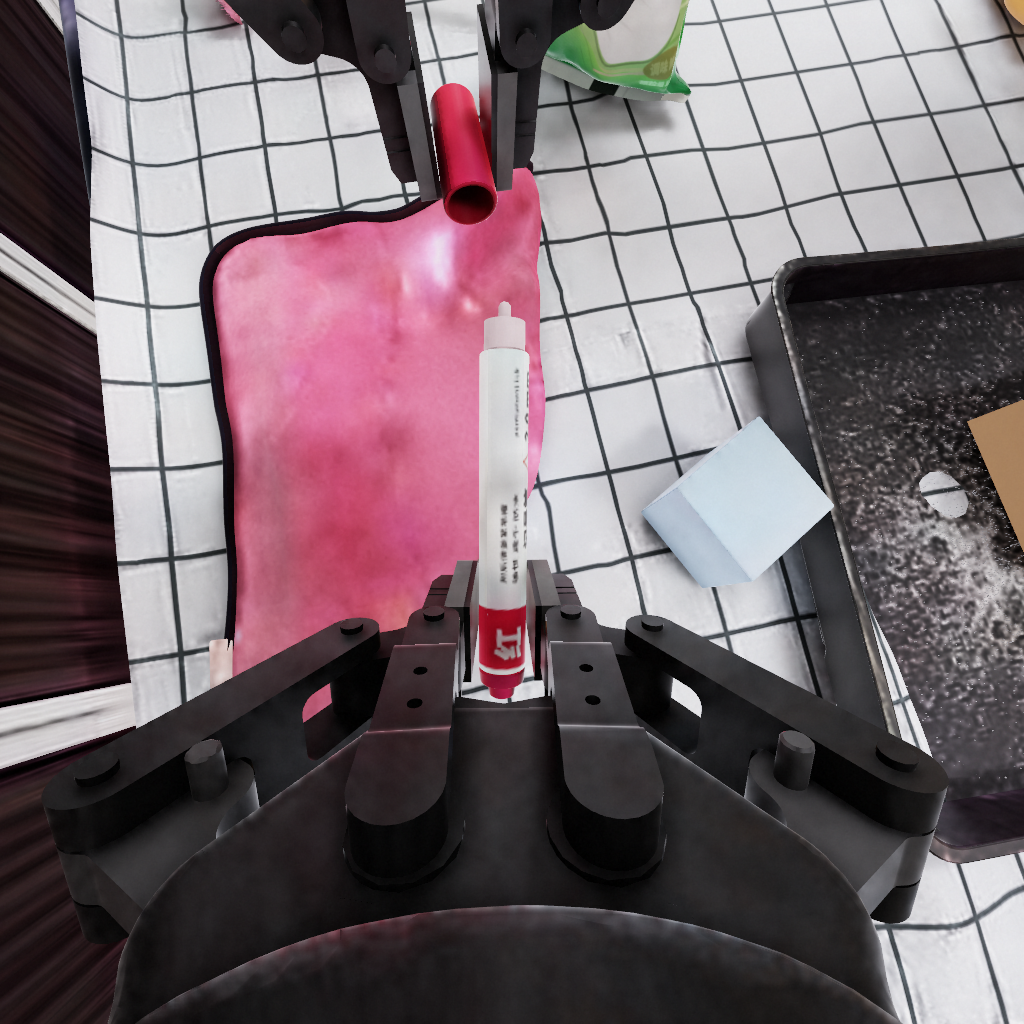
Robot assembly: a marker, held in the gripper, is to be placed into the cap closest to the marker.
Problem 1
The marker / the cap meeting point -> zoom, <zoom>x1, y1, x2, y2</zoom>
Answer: <zoom>300, 110, 660, 470</zoom>
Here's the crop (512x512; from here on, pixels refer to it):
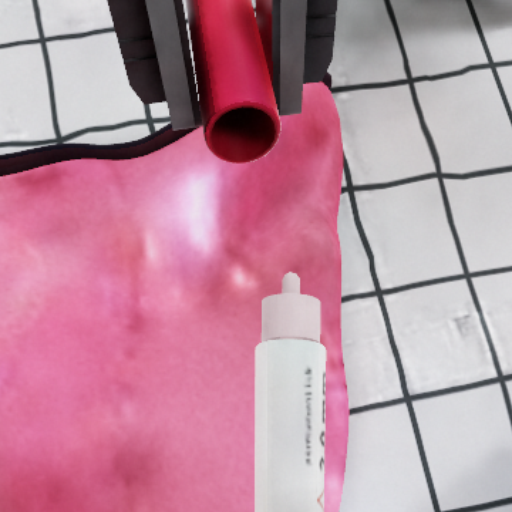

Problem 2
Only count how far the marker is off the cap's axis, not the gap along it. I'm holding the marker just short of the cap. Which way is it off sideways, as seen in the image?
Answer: Right.

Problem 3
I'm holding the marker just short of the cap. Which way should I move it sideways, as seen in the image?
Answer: Left.

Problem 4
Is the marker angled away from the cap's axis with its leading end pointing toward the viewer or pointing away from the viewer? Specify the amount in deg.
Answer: 15.0° toward

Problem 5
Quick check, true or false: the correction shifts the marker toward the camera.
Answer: True

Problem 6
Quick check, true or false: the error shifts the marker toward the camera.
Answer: False

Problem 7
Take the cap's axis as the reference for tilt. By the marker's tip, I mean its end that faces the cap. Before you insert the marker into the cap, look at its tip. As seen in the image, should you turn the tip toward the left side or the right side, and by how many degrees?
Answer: The left side, 11.6 degrees

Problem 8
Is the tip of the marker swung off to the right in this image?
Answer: Yes.

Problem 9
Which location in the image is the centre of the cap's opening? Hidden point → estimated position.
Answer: (243, 135)

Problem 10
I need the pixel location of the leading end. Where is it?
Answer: (291, 272)

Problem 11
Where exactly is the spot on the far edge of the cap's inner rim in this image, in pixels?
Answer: (248, 159)

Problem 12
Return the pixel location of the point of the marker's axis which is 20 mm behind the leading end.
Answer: (290, 369)

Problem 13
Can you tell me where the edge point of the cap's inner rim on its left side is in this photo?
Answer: (211, 142)

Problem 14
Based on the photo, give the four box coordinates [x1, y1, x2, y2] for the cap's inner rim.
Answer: [210, 107, 275, 160]

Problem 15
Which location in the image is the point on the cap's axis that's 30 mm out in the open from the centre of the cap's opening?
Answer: (267, 261)

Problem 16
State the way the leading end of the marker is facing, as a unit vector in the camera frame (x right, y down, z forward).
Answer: [0.01, -1.00, -0.10]

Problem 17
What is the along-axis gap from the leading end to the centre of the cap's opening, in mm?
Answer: 30.0

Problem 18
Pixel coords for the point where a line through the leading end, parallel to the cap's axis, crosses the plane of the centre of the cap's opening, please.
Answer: (267, 149)

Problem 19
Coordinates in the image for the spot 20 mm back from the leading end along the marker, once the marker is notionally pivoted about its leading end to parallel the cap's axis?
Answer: (308, 359)
